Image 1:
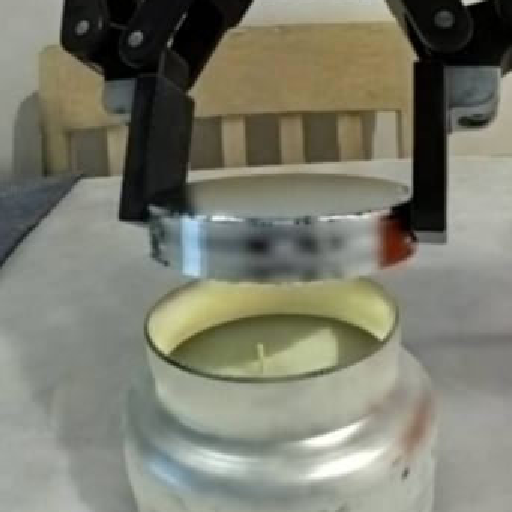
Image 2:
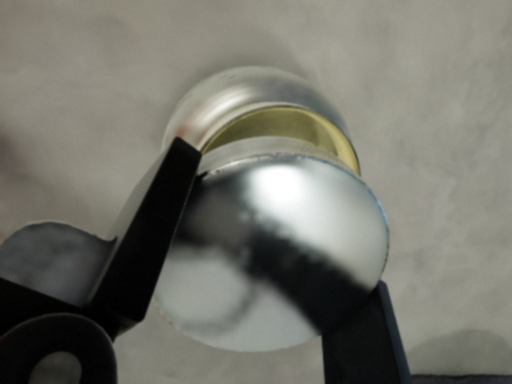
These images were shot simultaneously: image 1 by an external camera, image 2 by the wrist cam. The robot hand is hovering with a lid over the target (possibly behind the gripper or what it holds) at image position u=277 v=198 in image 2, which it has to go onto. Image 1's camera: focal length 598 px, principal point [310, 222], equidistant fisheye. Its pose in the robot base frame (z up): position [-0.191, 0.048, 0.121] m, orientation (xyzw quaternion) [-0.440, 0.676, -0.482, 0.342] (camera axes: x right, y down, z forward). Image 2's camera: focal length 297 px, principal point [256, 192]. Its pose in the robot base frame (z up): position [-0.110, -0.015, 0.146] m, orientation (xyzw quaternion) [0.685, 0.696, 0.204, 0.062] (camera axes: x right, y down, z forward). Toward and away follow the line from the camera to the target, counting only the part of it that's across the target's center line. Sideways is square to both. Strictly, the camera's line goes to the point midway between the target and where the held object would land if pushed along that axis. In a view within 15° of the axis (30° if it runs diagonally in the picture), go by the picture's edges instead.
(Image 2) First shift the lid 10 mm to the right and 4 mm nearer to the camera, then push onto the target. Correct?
Not yet. Tilt the lid's back end 5° to the right and 2° nearer to the camera, pivoting on its leading end. Then make that move, and guide it straight on.
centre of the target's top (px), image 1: [271, 311]
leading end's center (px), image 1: [283, 244]
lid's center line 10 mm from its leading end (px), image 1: [282, 202]
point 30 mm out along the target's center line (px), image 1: [263, 184]
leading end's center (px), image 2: [264, 241]
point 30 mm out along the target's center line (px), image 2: [311, 247]
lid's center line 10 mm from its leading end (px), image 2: [270, 264]
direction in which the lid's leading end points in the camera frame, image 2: [-0.14, -0.44, 0.89]
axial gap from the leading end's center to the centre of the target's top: 13 mm
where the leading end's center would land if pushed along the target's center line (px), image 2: [256, 221]
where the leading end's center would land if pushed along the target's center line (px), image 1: [286, 293]
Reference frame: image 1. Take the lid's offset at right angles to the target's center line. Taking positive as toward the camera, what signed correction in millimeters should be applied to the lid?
+10 mm
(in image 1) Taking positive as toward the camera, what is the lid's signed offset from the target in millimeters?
-10 mm
